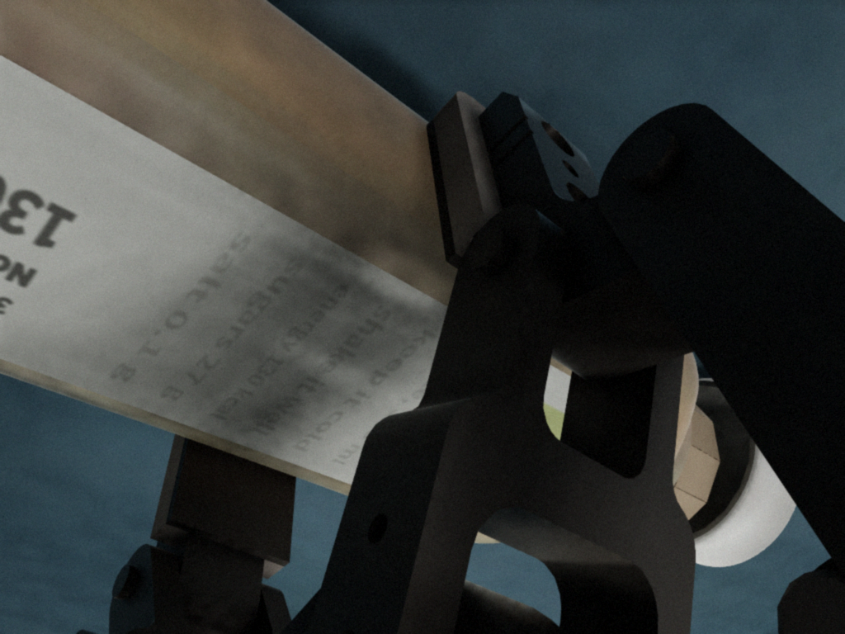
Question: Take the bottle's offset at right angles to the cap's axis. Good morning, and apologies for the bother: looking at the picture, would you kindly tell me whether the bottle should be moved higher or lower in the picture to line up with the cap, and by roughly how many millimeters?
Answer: Higher, by 4.2 mm
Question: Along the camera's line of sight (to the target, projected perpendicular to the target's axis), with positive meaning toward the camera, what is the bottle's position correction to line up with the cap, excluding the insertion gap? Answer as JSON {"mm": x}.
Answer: {"mm": 3.0}
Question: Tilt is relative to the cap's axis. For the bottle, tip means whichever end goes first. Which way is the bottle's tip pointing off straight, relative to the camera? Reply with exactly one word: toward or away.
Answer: away
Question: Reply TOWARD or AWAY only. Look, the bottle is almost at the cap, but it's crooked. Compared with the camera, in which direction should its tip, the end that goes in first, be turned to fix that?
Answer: TOWARD
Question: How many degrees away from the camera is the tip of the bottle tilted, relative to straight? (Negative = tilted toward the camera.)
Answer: 11°
